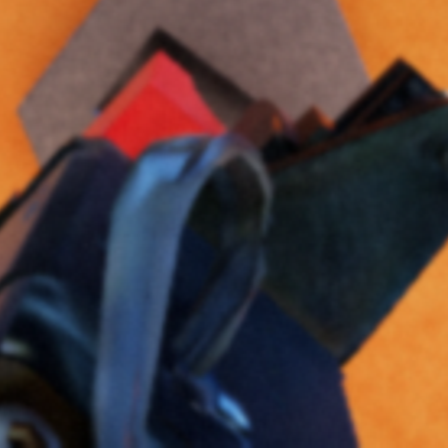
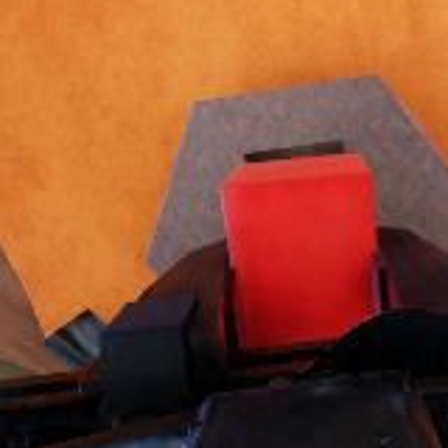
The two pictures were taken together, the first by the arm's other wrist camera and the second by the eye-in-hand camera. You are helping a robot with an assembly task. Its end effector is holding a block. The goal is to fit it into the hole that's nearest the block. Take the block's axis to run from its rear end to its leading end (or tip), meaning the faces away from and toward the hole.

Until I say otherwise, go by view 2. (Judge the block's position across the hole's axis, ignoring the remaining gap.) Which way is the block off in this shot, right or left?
It's off to the right.

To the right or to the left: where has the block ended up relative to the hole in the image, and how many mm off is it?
To the right, 5.8 mm

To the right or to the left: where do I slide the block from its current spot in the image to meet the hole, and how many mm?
To the left, 5.8 mm

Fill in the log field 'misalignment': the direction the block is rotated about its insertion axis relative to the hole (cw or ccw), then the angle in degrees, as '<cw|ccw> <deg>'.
cw 4

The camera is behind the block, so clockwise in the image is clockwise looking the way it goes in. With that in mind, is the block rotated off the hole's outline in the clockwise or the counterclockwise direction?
It's rotated off in the clockwise direction.

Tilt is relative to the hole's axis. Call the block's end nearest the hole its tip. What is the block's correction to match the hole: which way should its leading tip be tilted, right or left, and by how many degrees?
Right, 11 degrees

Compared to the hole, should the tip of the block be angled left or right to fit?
Right.
